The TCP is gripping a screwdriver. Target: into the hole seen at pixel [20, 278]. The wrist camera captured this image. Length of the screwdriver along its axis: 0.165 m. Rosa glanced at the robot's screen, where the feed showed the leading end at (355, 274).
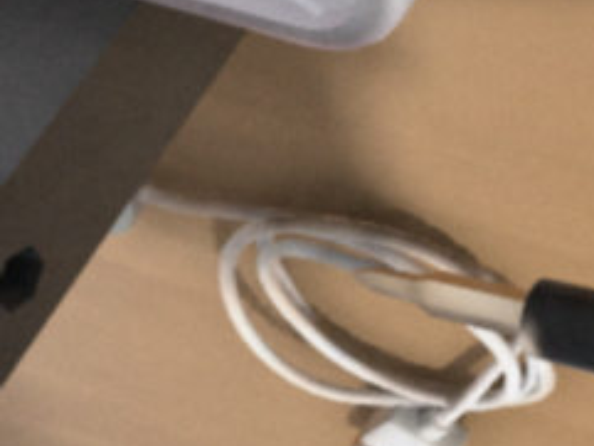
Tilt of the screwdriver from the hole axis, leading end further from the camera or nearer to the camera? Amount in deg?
5° further
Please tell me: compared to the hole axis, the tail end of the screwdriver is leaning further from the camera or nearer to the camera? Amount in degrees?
5° nearer
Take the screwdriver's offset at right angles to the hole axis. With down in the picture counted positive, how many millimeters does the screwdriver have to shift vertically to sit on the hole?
9.4 mm
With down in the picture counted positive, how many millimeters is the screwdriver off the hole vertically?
-9.4 mm
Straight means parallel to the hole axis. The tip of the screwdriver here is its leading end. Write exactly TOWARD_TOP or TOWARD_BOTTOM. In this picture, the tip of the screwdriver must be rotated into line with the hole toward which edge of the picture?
TOWARD_TOP
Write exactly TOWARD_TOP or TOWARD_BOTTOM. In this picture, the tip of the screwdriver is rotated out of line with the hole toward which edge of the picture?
TOWARD_BOTTOM
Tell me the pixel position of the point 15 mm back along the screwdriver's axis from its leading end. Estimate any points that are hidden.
(501, 308)
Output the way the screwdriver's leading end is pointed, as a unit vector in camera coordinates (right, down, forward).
[-0.92, -0.17, 0.36]
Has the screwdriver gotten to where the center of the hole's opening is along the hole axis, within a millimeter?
No
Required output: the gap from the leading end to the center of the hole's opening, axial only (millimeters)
33.6
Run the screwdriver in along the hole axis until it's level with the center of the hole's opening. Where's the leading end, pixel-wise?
(53, 186)
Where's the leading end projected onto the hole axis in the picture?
(323, 374)
